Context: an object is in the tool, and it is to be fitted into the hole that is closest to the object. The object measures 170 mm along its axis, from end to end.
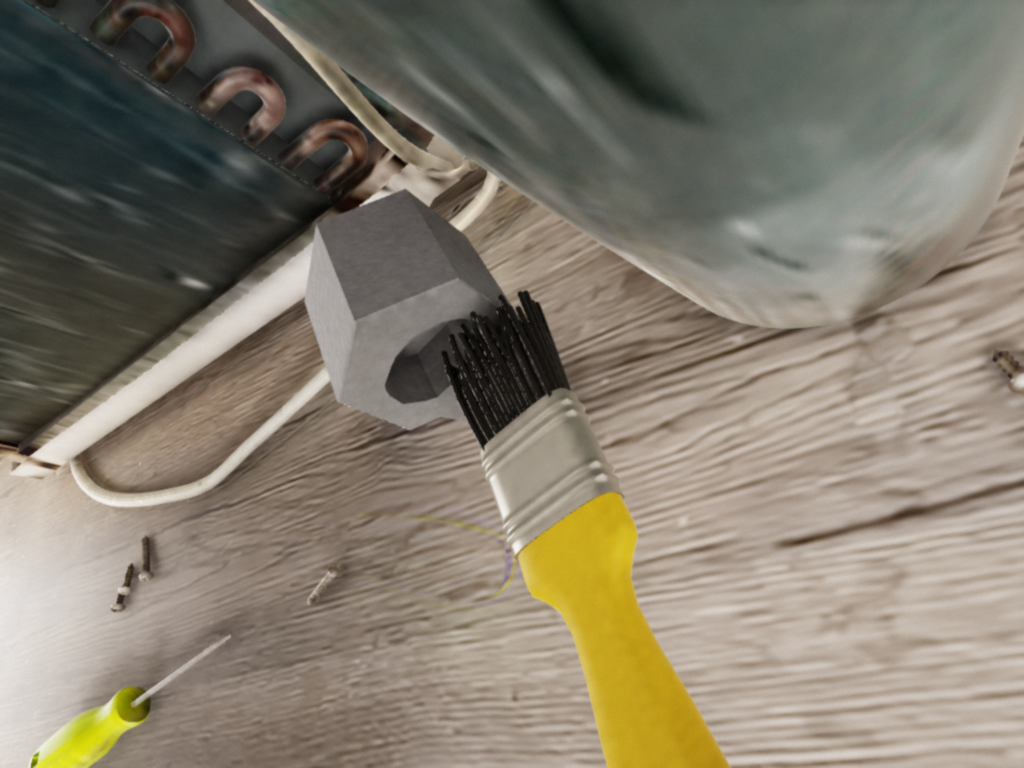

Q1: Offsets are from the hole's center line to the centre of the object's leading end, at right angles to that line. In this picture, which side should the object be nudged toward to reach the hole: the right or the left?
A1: It should be nudged toward the left.

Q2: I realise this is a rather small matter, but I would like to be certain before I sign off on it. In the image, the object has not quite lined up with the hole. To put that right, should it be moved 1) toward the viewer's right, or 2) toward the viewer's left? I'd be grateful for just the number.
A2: 2

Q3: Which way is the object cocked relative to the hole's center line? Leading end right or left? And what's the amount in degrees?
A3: 6° right

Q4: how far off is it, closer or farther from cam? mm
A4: closer, 2.3 mm

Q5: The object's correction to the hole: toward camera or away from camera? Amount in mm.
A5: Away from camera, 2.3 mm.

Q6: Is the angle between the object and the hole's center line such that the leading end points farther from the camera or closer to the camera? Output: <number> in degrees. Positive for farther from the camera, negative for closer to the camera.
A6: 0

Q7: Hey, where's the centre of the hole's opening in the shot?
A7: (432, 362)

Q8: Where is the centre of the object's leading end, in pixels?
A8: (488, 330)

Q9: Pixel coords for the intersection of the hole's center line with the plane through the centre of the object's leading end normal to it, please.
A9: (434, 366)

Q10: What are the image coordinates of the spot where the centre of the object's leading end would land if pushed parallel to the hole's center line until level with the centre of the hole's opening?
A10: (486, 326)
